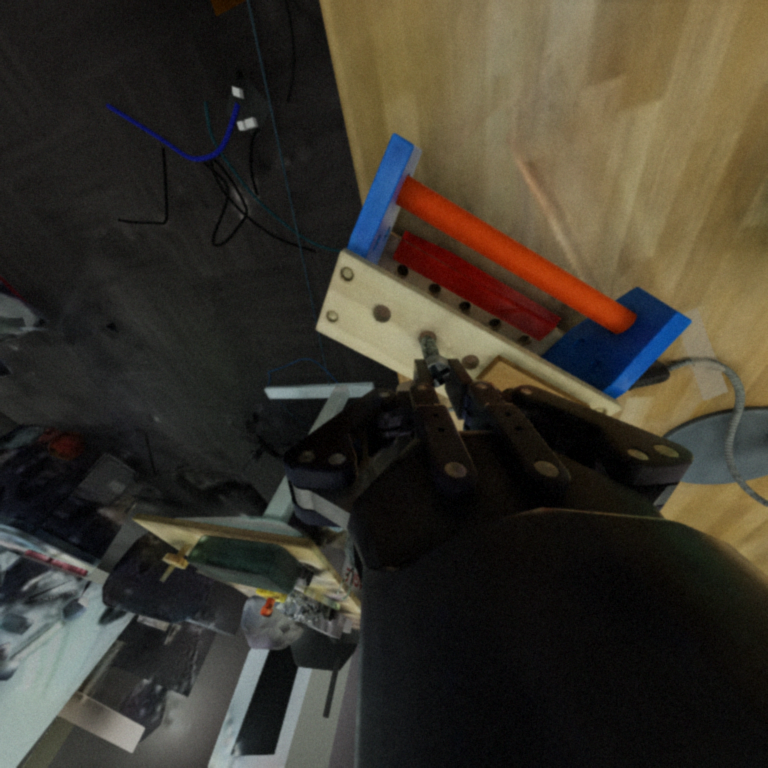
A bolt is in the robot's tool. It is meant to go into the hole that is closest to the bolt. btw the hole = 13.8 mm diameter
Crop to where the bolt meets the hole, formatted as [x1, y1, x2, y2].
[370, 290, 470, 390]
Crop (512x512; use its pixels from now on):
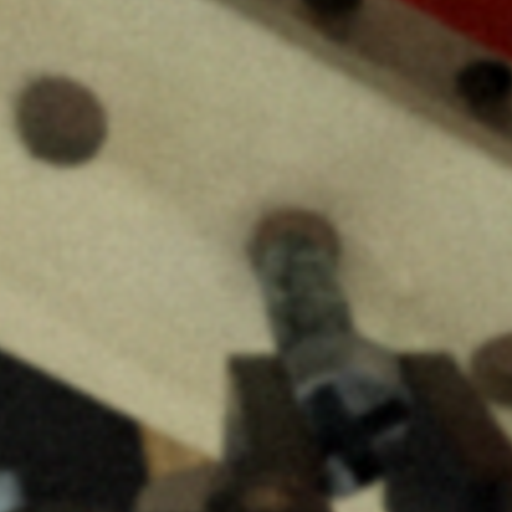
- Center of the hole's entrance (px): (294, 250)
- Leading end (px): (288, 251)
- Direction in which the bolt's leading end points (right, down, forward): [0.00, -0.57, 0.82]
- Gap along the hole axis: 4.7 mm
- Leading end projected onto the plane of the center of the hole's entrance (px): (291, 236)
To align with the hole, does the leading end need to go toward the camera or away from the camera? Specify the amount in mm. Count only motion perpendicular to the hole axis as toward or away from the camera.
Away, 2.2 mm
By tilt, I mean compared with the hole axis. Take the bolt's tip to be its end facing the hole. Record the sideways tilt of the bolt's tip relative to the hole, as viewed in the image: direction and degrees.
Left, 12°
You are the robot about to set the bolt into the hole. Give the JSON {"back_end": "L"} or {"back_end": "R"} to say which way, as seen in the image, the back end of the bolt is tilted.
{"back_end": "R"}
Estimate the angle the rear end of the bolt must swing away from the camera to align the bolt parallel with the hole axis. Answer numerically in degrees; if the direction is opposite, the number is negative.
5
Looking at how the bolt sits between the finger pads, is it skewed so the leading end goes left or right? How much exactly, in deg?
0 degrees
